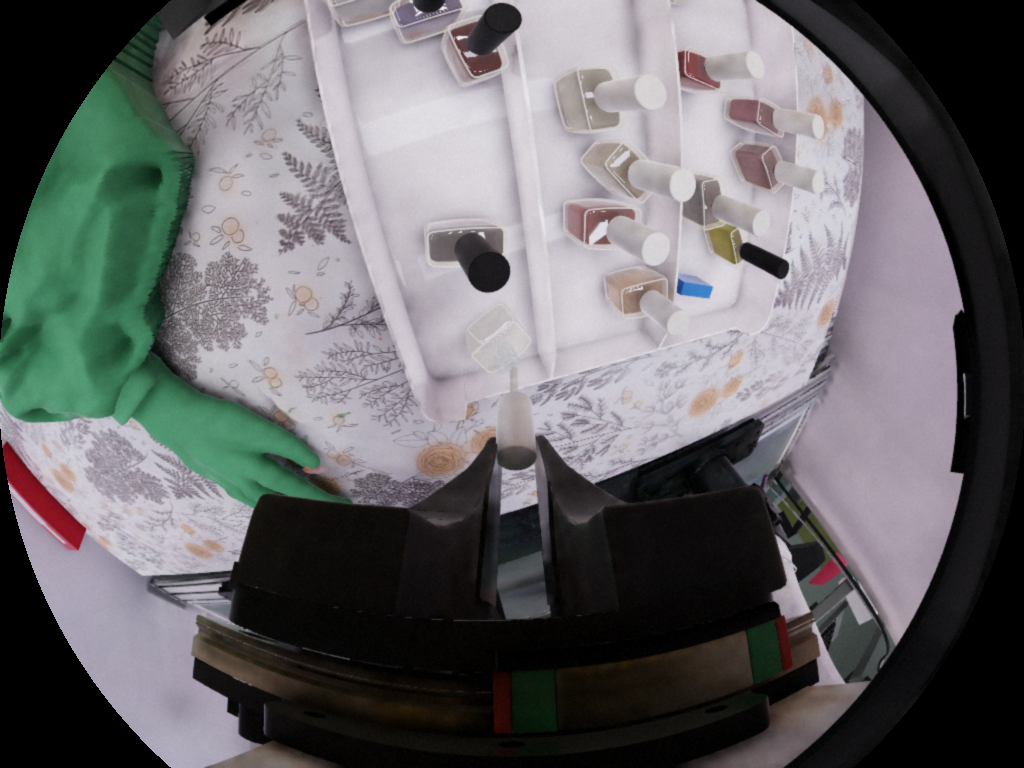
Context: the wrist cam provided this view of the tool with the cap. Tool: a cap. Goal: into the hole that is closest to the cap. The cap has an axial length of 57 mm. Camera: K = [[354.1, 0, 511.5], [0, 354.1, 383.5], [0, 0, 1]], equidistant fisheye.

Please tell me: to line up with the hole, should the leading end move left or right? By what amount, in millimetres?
1.4 mm left
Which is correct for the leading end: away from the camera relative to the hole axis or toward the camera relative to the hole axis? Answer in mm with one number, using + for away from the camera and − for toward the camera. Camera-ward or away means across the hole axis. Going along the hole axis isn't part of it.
0.7
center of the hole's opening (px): (509, 365)
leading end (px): (513, 367)
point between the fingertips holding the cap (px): (515, 432)
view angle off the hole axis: 37°
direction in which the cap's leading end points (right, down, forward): [-0.01, -0.63, 0.77]
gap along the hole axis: 1.7 mm
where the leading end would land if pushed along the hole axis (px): (512, 365)
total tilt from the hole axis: 14°
